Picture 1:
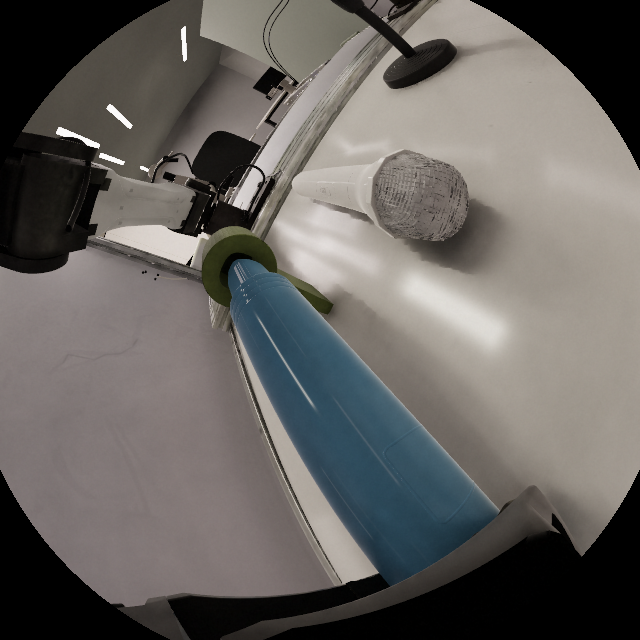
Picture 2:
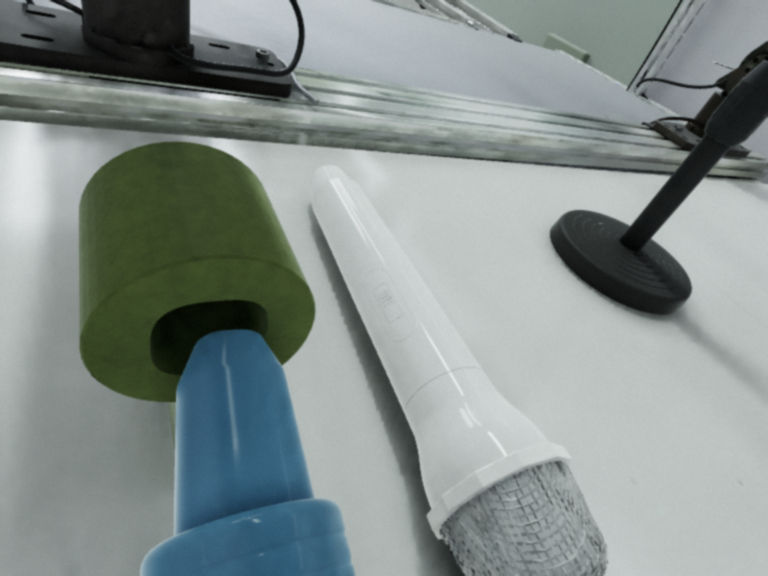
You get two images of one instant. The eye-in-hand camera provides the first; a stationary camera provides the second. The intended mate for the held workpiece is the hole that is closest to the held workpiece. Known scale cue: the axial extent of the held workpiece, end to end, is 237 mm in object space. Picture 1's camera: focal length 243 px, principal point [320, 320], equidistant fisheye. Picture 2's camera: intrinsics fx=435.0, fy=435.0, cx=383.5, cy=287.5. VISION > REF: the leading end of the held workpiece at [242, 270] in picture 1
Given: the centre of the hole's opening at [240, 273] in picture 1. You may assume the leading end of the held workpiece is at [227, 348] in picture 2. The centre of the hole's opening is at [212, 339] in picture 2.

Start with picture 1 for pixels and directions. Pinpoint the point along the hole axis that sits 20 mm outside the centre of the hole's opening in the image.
[245, 284]
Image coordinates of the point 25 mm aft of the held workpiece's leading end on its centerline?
[255, 291]
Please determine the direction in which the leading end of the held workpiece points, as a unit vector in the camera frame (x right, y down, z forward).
[-0.50, -0.58, 0.64]
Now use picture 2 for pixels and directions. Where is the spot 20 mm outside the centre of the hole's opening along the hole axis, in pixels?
[231, 419]
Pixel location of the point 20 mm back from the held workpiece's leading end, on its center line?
[237, 440]
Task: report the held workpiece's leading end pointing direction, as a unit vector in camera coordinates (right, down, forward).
[-0.28, -0.81, 0.52]
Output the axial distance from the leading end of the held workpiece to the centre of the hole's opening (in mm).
3.3
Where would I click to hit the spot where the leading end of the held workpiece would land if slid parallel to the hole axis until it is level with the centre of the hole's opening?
[224, 337]
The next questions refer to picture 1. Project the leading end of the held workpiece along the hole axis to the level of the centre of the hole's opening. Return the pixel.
[241, 269]
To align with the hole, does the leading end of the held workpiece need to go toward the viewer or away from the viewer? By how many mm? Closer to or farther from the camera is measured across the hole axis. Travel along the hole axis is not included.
1.9 mm away
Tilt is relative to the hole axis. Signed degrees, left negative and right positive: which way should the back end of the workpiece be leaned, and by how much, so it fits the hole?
-2°
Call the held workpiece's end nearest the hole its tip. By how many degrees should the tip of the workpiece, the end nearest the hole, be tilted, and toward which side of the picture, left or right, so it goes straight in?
2° to the right
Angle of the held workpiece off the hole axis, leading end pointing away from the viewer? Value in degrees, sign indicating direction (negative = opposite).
-11
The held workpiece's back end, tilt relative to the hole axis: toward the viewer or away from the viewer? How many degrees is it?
11 degrees away
